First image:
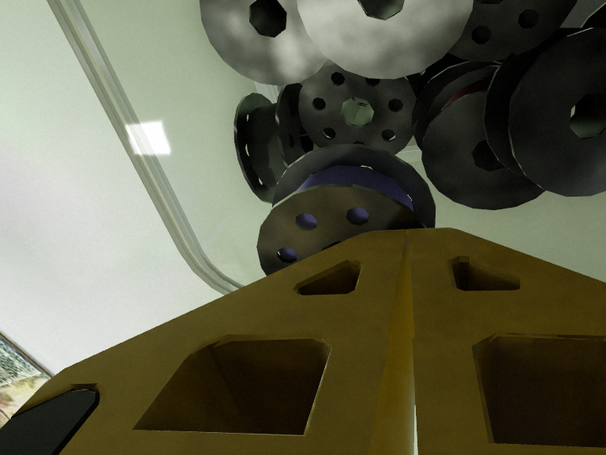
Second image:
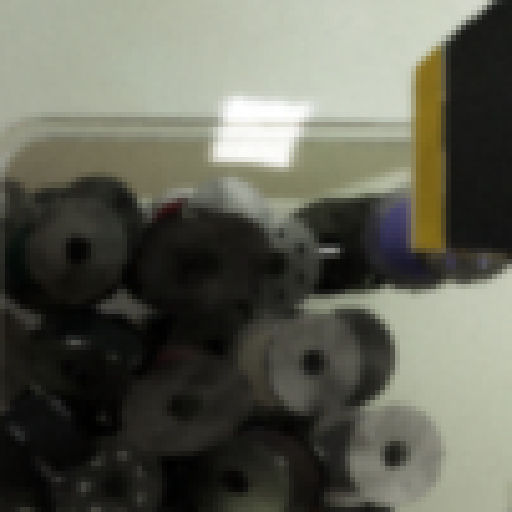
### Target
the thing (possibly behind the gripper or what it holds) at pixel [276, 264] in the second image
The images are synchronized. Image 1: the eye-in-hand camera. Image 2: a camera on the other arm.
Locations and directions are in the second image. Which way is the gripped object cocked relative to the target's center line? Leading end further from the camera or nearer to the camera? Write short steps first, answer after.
Leading end at (417, 237)
10 mm back along its center line: (477, 225)
If it were straight, that would be at (481, 226)
The difference has a component of 3.9 px nearer to the camera
At about 5.05 px/mm, that's 3.9 / 5.05 = 0.8 mm
Its back end leans asin(0.8 / 10) = 5° that way, so its leading end points further from the camera
Final answer: further

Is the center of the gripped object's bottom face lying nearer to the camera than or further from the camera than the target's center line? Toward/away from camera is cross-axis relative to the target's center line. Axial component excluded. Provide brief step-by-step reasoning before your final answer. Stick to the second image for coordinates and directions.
The second image: leading end at (417, 237), target at (276, 264)
The first image: leading end at (352, 214), target at (356, 113)
Let g be the gap along the axis, d the offset away from the second image's camera, and s the offset downward in the second image
s ≈ -0.4 mm
In the second image it looks 19.1 mm out along the axis: 0.76 g + 0.65 d = 19.1
In the first image it looks 4.2 mm across the axis (right is positive): -0.75 d - 0.66 s = 4.2
Solving: g = 29.6 mm, d = -5.2 mm
Final answer: nearer
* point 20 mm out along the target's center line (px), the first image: (331, 178)
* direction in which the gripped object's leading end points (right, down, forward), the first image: [0.18, -0.63, 0.76]
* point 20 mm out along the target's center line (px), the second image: (384, 245)
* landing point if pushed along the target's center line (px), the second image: (253, 266)
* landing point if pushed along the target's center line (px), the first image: (386, 106)
